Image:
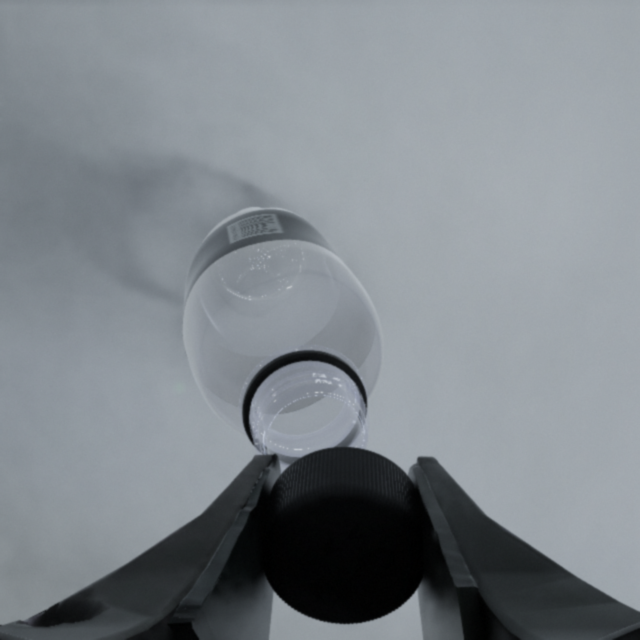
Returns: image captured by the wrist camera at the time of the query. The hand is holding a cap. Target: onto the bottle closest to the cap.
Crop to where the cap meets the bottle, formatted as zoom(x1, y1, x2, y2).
zoom(170, 310, 470, 610)
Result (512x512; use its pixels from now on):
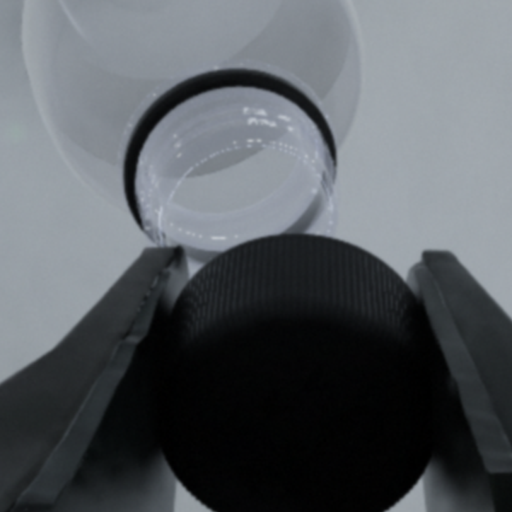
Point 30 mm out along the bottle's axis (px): (292, 364)
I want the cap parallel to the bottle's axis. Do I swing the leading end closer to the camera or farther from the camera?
Closer
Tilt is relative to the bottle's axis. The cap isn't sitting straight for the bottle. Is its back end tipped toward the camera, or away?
Toward
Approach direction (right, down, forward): [-0.17, -0.35, 0.92]
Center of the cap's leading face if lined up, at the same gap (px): (281, 329)
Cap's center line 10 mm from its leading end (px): (296, 404)
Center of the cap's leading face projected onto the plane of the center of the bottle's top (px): (261, 239)
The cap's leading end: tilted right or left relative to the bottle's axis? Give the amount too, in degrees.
11 deg right
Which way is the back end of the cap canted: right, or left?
It's canted left.
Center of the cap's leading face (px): (297, 346)
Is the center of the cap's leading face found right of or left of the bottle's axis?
Right
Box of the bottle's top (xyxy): [154, 138, 339, 303]
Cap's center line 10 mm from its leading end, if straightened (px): (316, 403)
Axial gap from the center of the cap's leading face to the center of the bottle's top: 23.6 mm
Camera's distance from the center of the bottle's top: 15.7 cm
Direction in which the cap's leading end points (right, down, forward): [0.04, -0.35, 0.94]
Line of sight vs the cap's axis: 36 deg
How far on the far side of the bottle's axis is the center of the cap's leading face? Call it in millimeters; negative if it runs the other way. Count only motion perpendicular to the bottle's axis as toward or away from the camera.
3.0
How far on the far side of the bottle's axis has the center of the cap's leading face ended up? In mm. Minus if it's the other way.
3.0
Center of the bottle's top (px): (248, 223)
